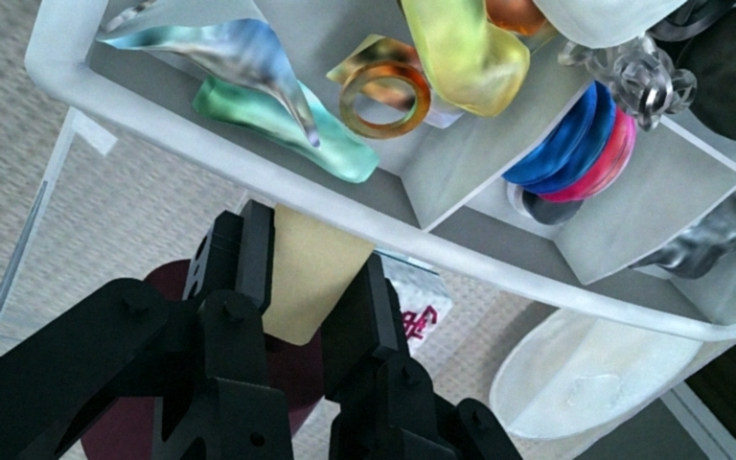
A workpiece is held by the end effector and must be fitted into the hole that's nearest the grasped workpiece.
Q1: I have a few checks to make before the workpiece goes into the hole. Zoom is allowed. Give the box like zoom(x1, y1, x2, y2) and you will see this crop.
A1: zoom(100, 170, 390, 460)
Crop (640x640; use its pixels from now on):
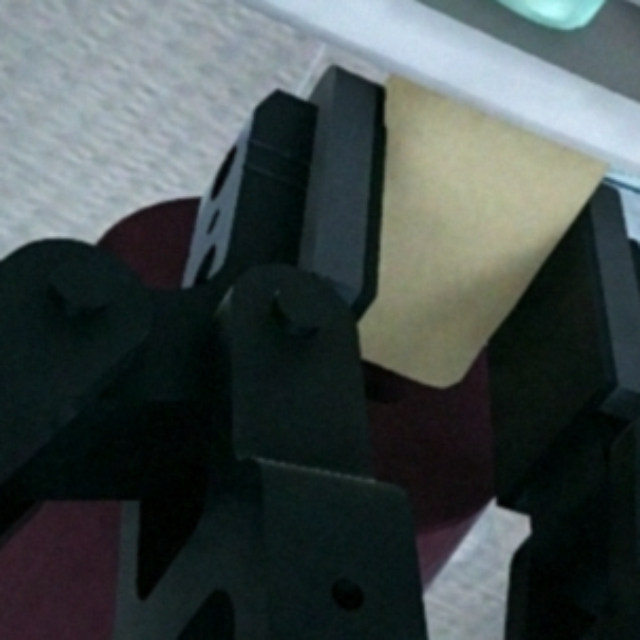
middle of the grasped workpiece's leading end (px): (365, 326)
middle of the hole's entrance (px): (314, 346)
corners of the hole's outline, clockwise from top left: (217, 283), (393, 328), (411, 409), (223, 367)
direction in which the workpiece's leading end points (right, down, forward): [-0.52, 0.76, 0.39]
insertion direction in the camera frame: [-0.51, 0.77, 0.38]
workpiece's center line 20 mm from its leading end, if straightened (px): (440, 205)
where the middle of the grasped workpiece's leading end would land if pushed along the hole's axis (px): (317, 403)
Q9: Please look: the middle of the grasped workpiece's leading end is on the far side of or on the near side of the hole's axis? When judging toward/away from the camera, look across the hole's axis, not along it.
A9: near side
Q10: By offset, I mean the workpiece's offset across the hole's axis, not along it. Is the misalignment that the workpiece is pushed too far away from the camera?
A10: No
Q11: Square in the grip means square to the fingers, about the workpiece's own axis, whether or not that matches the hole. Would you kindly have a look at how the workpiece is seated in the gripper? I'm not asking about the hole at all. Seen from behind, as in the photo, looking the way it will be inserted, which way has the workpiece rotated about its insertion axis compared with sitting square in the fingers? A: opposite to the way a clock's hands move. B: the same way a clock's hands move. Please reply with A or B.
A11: B
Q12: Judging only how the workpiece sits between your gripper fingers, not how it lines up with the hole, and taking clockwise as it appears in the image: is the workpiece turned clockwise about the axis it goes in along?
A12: Yes
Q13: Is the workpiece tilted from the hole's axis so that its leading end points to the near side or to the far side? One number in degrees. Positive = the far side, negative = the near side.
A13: 0
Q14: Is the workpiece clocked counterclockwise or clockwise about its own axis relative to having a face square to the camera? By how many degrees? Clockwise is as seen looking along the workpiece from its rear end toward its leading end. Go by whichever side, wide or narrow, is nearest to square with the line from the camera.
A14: 19° counterclockwise
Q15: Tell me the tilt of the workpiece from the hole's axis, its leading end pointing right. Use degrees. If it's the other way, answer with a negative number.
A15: -1
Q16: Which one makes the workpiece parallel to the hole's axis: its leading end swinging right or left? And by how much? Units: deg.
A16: 1° right
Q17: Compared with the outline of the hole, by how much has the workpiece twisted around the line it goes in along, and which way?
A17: Clockwise, 9°.
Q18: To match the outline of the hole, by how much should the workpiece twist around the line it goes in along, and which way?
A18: Anticlockwise, 9°.
